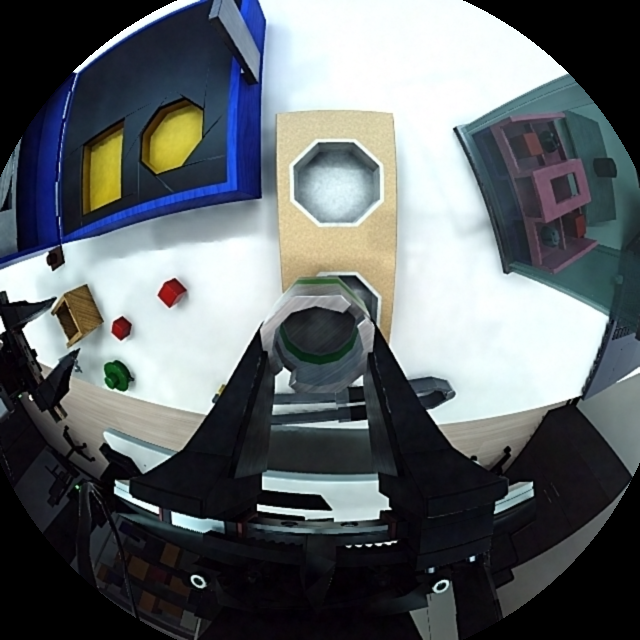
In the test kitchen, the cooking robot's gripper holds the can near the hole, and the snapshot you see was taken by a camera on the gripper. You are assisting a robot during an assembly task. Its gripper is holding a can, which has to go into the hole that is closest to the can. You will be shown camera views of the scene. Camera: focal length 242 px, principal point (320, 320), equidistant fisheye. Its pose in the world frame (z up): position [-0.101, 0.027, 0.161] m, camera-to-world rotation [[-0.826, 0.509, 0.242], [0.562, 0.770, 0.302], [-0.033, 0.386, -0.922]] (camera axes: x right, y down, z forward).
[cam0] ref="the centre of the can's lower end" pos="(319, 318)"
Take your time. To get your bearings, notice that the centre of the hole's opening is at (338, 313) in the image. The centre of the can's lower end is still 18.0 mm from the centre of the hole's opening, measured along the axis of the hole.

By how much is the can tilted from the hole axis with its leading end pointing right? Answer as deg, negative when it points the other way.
0

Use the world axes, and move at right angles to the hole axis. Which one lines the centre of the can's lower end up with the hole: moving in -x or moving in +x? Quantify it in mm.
-x, 5.9 mm

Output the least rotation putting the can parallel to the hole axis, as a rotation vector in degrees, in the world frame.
[0, 0, 0]

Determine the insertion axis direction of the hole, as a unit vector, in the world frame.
[0.00, 0.00, -1.00]

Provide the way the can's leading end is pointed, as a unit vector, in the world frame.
[0.01, -0.01, -1.00]

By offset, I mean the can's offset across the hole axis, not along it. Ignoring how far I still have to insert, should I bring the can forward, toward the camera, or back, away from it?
I should bring it back.

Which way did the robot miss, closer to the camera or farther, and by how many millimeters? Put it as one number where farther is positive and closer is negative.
-4.6 mm

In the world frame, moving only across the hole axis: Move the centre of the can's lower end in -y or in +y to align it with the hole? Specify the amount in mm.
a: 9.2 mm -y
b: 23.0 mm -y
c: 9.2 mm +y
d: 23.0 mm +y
c

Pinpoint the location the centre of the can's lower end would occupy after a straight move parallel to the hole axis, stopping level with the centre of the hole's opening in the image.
(320, 306)
